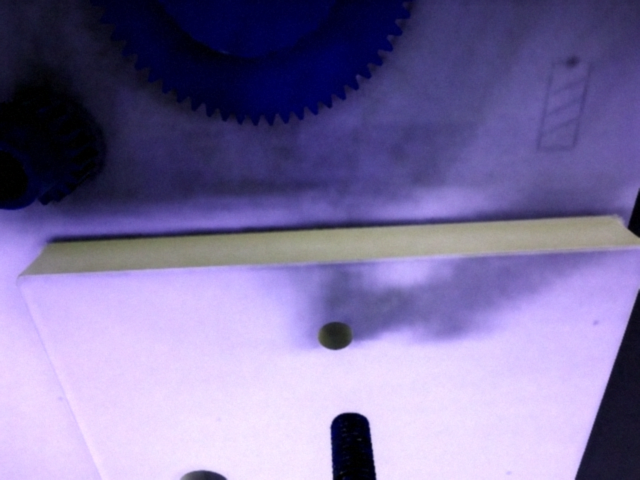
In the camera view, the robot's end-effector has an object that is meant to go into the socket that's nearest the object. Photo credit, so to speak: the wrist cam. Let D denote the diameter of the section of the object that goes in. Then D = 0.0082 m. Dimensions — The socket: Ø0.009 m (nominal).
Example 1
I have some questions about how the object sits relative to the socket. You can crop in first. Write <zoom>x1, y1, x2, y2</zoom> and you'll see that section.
<zoom>260, 250, 490, 480</zoom>
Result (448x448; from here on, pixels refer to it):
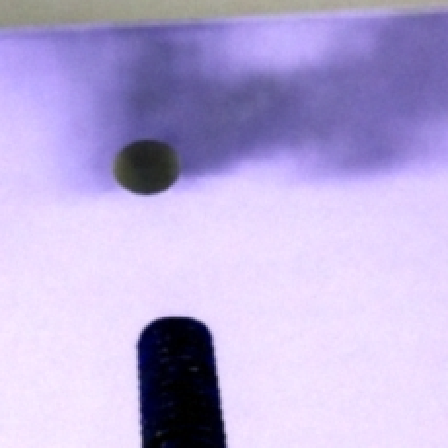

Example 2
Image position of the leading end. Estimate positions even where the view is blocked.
(174, 338)

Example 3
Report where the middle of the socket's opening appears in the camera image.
(147, 168)

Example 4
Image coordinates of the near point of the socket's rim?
(144, 141)

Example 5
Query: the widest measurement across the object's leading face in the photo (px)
76 px

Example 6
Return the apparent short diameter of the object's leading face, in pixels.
52 px

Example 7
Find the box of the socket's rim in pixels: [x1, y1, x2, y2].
[113, 141, 181, 194]

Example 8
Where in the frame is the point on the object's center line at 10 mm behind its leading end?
(181, 422)

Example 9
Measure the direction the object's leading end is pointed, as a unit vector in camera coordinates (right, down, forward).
[0.00, -0.48, 0.88]

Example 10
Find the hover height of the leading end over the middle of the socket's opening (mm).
24.9 mm

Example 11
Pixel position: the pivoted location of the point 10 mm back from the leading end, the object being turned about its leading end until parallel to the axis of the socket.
(182, 421)

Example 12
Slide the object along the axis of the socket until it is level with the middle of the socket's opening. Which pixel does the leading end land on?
(161, 184)

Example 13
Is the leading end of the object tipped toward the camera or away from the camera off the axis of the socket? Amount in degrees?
Toward, 0.2°

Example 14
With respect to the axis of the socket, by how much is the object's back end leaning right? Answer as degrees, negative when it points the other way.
-0.7

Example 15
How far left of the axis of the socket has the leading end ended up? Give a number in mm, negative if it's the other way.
-1.7

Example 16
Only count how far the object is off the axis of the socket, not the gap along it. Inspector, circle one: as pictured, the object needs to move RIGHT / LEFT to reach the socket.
Left

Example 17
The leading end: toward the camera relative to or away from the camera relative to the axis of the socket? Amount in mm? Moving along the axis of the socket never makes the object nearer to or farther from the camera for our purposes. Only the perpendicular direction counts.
Away, 2.9 mm

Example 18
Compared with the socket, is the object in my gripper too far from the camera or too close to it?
It's too far from the camera.

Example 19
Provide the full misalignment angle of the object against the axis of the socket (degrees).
0.7°
